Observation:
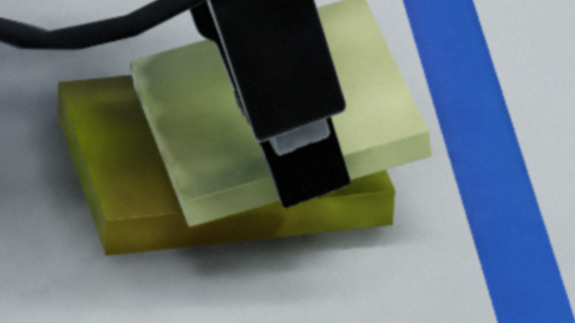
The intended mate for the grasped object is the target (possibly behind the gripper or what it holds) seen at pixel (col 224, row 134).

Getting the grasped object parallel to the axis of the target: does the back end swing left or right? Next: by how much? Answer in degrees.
11° right

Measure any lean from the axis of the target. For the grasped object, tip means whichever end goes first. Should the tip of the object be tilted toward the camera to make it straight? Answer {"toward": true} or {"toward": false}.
{"toward": true}

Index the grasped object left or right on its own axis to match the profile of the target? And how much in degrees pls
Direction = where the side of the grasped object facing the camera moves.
0°

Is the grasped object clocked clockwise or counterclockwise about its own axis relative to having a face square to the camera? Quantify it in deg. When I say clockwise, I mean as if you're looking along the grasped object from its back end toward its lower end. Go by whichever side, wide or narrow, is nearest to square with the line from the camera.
7° counterclockwise

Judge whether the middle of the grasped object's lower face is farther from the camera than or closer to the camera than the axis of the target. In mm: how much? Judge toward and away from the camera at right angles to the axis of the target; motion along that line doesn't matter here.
16 mm closer

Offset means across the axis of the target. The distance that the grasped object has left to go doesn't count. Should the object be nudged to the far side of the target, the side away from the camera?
Yes
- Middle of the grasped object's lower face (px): (280, 120)
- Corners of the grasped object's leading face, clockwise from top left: (133, 84), (366, 19), (433, 158), (189, 227)
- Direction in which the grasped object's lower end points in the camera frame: [0.16, 0.77, 0.62]
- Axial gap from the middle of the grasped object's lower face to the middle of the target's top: 17 mm
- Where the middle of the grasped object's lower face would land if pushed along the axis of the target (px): (277, 166)
